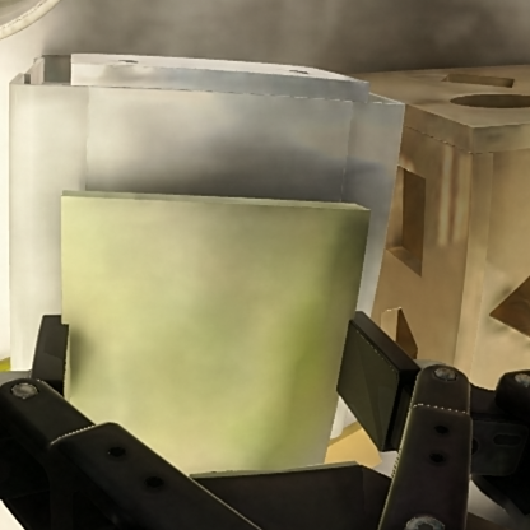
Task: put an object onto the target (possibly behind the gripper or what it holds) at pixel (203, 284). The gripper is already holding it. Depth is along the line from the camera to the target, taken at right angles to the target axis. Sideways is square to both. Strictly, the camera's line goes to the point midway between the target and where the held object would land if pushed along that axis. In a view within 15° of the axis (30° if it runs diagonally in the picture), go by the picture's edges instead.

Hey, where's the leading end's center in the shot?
(205, 339)

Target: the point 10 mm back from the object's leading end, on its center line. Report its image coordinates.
(211, 358)

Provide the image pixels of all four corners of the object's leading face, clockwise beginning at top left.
(62, 189), (356, 193), (312, 453), (64, 462)

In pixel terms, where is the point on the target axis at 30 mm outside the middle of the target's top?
(227, 334)

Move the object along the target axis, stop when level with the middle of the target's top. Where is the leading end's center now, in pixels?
(194, 313)

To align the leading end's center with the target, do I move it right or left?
right

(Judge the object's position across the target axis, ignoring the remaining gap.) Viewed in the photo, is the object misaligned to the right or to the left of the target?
Left

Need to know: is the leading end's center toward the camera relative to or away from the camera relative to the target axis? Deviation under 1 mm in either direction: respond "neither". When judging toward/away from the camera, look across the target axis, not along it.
away

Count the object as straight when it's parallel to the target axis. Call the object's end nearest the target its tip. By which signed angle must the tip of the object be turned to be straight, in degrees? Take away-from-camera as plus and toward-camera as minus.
-2°

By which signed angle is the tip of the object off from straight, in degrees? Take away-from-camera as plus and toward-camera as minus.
+2°

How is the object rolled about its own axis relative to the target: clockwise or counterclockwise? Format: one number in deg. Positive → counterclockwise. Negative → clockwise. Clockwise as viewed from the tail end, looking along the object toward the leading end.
1

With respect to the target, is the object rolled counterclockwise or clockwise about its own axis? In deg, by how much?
counterclockwise, 1°

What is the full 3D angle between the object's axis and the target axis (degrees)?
2°
